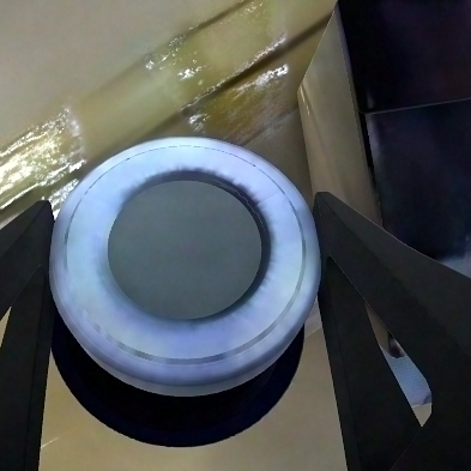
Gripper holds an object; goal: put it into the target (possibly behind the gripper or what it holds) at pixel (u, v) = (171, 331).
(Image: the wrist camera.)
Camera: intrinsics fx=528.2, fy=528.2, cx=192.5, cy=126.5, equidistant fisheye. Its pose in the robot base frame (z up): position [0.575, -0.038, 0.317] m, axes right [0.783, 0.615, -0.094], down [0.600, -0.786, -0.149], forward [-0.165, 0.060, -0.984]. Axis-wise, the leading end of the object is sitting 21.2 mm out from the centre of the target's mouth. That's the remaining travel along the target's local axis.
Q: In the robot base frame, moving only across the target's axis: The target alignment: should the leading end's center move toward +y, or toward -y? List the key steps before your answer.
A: Move to the right ≈ -6.2 mm, along [0.79, 0.62, 0.00]
Move toward the bottom of the picture ≈ 20.0 mm, along [0.62, -0.79, 0.00]
y: -6.2 × 0.62 + 20.0 × -0.79 = -19.6 mm
Answer: -y
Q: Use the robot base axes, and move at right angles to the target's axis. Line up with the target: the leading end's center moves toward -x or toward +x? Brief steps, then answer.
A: Move to the right ≈ -6.2 mm, along [0.79, 0.62, 0.00]
Move toward the bottom of the picture ≈ 20.0 mm, along [0.62, -0.79, 0.00]
x: -6.2 × 0.79 + 20.0 × 0.62 = 7.5 mm
Answer: +x
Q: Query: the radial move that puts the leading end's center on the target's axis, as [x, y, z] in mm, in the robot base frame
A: [7.5, -19.6, 0.0]
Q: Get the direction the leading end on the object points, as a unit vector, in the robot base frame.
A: [0.24, -0.44, -0.87]
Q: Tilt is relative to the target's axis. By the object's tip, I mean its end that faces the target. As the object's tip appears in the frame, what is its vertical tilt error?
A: Tip tilted down
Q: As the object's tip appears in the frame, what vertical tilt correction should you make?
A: Tip tilted up
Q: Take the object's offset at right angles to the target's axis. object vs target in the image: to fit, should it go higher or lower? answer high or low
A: low
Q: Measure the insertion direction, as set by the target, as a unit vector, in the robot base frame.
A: [0.00, 0.00, -1.00]
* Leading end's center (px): [185, 271]
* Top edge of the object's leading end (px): [185, 165]
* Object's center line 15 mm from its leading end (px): [184, 244]
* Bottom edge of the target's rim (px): [171, 431]
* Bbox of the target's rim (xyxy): [66, 223, 282, 430]
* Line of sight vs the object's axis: 22°
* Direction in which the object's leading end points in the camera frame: [0.00, 0.62, 0.79]
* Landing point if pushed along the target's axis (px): [193, 261]
